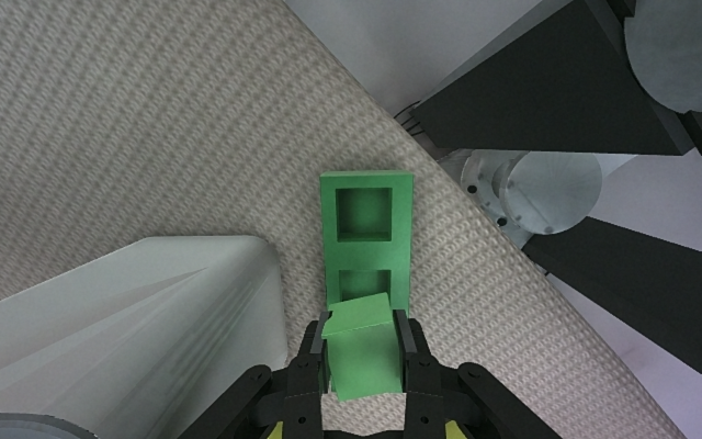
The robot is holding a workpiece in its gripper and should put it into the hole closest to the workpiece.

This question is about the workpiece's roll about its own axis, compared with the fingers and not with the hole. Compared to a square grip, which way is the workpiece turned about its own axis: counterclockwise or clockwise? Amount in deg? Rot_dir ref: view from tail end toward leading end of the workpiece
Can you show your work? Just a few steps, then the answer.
Across its leading end, its midline runs from (336, 331) to (393, 319)
Square in the fingers, that would run from (335, 325) to (394, 324)
So it's rolled about 11° counterclockwise
Answer: Counterclockwise, 11 degrees
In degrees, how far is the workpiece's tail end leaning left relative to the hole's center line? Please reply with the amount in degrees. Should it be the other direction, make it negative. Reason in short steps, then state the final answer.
Leading end at (364, 325)
30 mm back along its center line: (365, 355)
If it were straight, that would be at (365, 362)
The difference has a component of 0.1 px left
At about 1.97 px/mm, that's 0.1 / 1.97 = 0.1 mm
Its tail end leans asin(0.1 / 30) = 0° that way
Answer: 0
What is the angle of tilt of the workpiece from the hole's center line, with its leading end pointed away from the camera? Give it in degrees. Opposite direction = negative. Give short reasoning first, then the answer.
If it were straight, the workpiece would be seen about 36° from end-on
It's seen about 28° from end-on
Its tail end leans 36 - 28 = 8° toward the camera, so its leading end points away from the camera
Answer: 8
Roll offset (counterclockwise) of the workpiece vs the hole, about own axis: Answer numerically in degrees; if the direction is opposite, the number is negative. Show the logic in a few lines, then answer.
Across its leading end, its midline runs from (336, 331) to (393, 319)
Matched to the hole, that would run from (335, 325) to (394, 325)
So it's rolled about 13° counterclockwise
Answer: 13
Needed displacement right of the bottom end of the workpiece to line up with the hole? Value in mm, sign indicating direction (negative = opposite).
0.8
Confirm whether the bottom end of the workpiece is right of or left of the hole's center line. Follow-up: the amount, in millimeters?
Left, 0.8 mm
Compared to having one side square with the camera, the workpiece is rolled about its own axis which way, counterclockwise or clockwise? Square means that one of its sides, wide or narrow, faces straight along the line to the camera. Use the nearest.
Counterclockwise
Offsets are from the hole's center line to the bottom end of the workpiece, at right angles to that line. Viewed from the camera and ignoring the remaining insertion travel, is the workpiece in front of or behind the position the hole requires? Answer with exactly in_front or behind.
behind
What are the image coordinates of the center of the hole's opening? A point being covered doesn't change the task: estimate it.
(365, 293)
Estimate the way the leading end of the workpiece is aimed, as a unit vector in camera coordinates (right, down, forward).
[0.04, -0.12, 0.99]
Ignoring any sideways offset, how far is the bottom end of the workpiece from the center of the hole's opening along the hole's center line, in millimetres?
34.0 mm
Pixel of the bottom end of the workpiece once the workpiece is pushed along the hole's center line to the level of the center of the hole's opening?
(364, 295)
